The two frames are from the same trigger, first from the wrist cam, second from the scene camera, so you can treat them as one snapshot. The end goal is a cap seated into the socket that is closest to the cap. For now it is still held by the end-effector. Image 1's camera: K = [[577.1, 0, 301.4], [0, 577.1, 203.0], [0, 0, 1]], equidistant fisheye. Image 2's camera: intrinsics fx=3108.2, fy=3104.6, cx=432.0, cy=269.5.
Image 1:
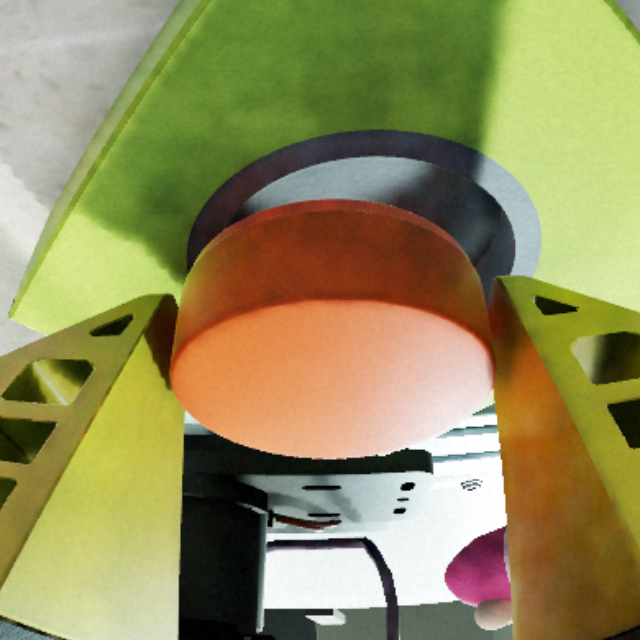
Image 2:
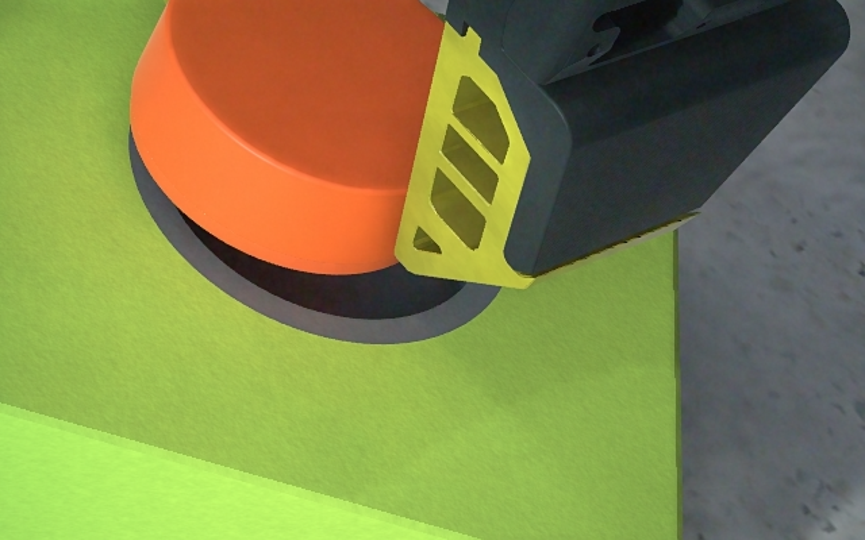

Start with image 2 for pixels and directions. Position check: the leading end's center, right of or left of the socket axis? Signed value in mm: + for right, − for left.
-7.3
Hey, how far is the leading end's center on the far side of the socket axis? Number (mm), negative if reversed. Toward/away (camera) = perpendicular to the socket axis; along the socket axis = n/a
0.2
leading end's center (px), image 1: (332, 305)
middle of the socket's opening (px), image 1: (366, 276)
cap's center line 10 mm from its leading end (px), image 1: (332, 354)
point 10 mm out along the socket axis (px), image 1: (370, 324)
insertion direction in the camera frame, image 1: [0.01, -0.68, 0.73]
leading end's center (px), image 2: (288, 149)
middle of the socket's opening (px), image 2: (324, 185)
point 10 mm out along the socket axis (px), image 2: (347, 140)
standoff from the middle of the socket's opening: 3.0 mm
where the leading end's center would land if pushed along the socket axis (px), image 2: (281, 163)
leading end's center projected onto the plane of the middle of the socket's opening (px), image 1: (331, 292)
